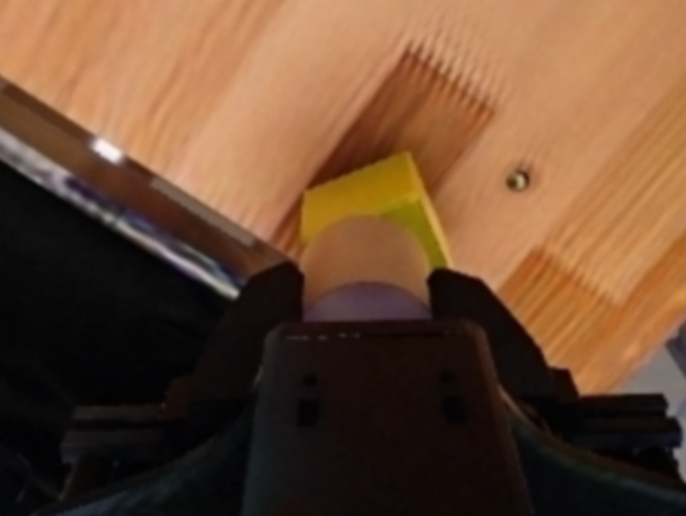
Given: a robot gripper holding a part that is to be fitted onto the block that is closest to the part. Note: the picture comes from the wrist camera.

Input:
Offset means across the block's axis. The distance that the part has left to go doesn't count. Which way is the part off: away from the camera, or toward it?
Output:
toward
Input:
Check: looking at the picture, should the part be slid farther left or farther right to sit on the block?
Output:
Farther right
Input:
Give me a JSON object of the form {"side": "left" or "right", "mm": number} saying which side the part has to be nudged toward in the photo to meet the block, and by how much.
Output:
{"side": "right", "mm": 3.9}
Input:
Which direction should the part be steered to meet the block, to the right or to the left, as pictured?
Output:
It should be steered to the right.
